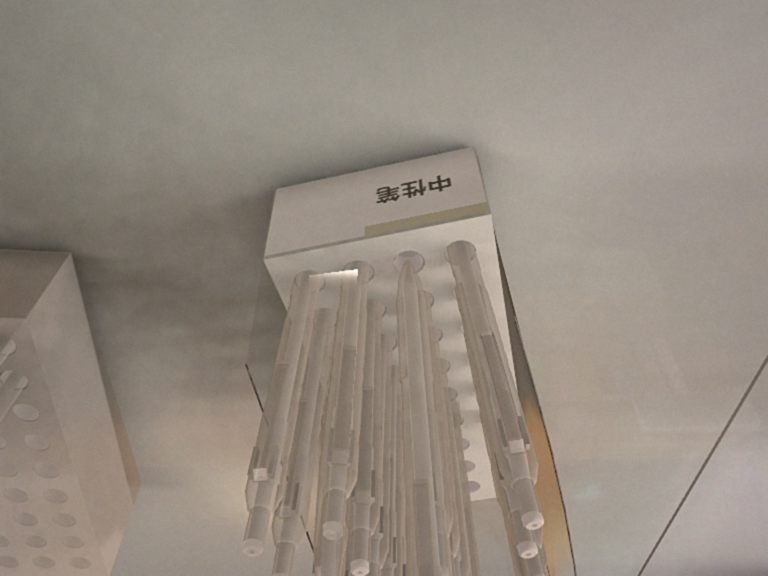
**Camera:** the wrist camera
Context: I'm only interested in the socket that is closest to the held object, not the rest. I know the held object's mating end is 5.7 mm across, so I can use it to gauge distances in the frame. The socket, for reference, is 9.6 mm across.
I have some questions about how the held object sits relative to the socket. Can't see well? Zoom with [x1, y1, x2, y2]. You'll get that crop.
[350, 200, 470, 320]
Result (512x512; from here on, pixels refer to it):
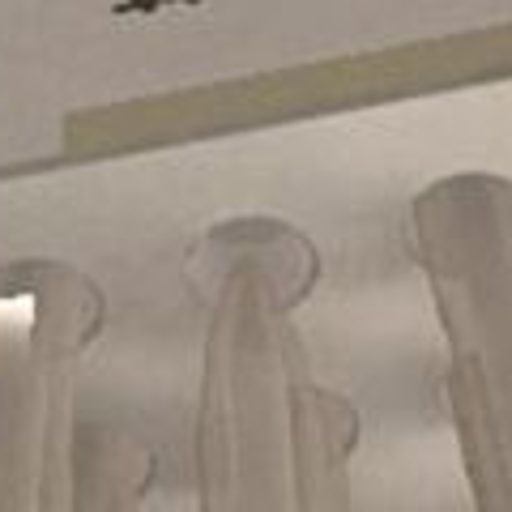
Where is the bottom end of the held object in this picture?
(246, 253)
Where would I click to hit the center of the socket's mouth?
(251, 268)
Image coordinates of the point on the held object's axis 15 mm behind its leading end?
(255, 387)
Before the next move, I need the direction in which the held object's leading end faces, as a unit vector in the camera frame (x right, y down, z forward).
[-0.02, -0.68, 0.73]
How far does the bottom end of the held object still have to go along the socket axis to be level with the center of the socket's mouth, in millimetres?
1 mm
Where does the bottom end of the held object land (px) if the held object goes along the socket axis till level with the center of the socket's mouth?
(245, 242)
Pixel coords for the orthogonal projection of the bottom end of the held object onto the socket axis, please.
(252, 280)
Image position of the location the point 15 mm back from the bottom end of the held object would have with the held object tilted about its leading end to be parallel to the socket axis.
(257, 384)
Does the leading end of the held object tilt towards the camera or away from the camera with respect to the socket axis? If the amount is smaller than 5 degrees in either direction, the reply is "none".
none
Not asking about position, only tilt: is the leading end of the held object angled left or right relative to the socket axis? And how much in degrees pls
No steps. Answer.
0.4 degrees right
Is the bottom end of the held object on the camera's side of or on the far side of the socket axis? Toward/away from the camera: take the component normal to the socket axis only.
Camera's side
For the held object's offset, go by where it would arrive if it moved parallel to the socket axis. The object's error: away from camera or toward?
Toward the camera.
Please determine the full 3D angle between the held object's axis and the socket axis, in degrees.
1.1
